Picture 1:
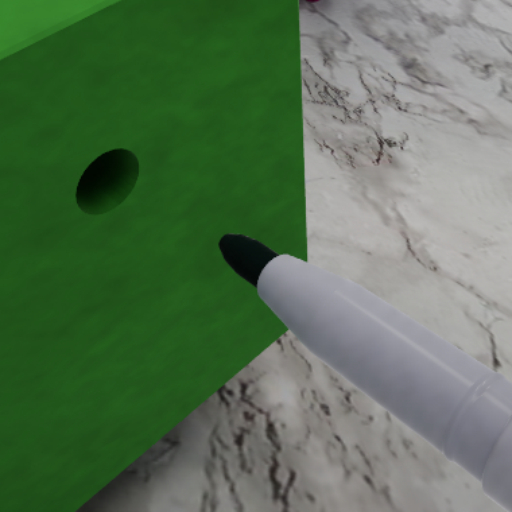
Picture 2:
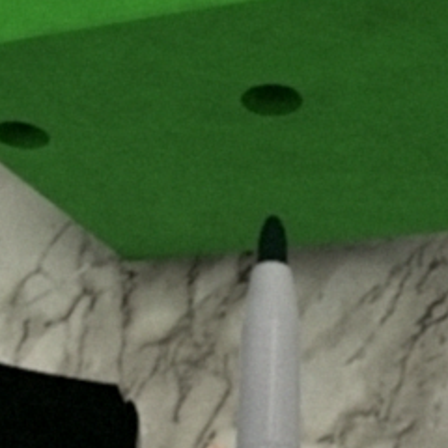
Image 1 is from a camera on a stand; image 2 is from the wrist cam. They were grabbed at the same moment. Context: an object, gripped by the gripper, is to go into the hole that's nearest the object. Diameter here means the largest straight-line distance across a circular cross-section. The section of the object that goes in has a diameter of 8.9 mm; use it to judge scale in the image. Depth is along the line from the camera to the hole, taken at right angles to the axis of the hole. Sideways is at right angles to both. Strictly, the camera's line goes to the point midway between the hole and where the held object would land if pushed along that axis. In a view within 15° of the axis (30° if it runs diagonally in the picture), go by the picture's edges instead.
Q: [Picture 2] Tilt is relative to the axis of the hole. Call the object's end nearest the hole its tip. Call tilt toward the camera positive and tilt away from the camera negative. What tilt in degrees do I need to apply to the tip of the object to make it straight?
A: +4°
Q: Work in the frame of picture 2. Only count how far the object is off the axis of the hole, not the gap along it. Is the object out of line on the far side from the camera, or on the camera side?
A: On the camera side, 4.0 mm.
